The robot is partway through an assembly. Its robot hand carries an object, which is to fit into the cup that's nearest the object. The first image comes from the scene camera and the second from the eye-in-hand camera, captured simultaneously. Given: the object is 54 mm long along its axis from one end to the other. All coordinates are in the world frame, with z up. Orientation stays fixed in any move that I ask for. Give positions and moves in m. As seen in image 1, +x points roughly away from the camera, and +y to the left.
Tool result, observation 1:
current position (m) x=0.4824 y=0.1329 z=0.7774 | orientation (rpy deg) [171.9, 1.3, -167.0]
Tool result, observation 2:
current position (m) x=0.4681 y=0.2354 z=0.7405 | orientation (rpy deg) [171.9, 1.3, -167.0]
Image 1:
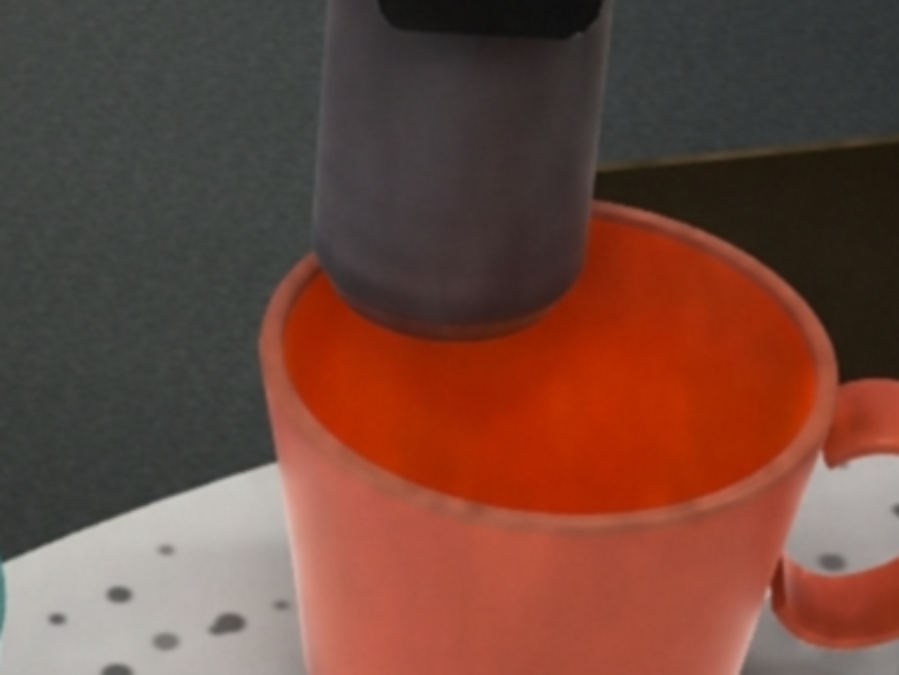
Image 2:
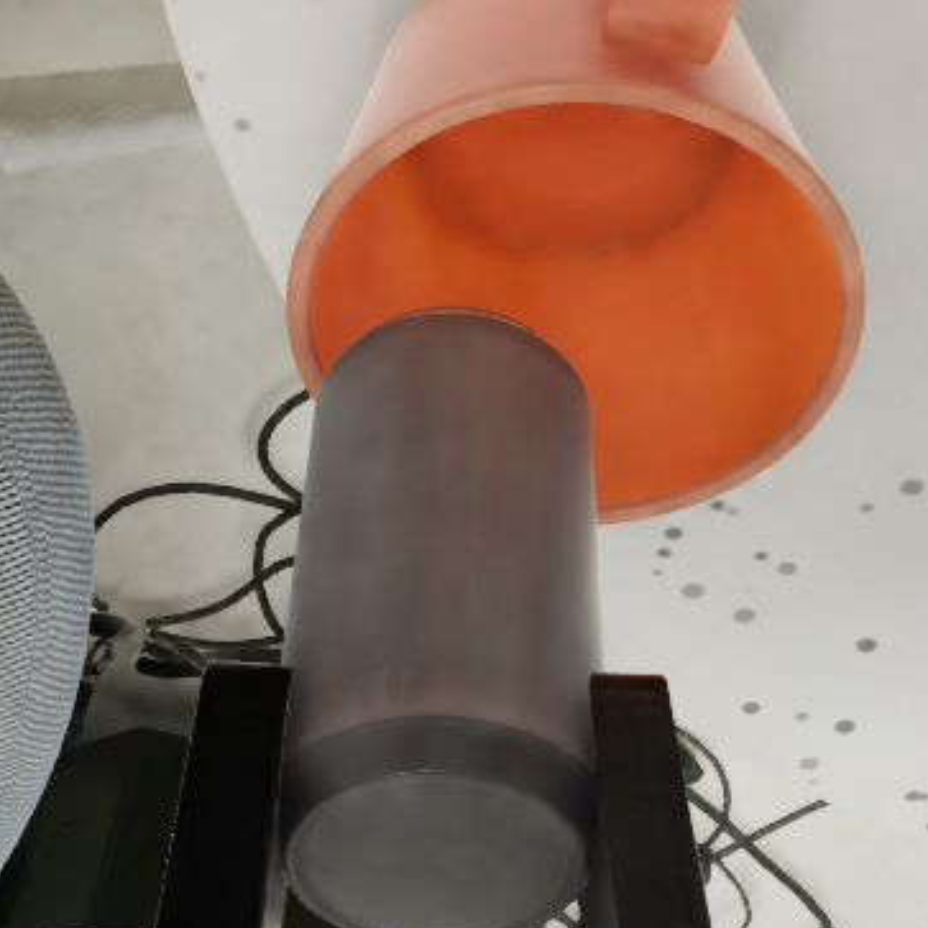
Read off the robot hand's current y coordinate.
0.2354
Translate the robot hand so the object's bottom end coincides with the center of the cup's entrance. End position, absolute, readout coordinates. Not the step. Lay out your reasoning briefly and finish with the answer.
Now at x=0.4681 y=0.2354 z=0.7405
Move by x=-0.0097 y=-0.0106 z=-0.0018
x: 0.4681 - 0.0097 = 0.4584
y: 0.2354 - 0.0106 = 0.2248
z: 0.7405 - 0.0018 = 0.7387
Final answer: x=0.4584 y=0.2248 z=0.7387
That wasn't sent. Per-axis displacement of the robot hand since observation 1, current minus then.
x=-0.0143 y=0.1025 z=-0.0369
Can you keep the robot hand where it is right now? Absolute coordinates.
x=0.4681 y=0.2354 z=0.7405
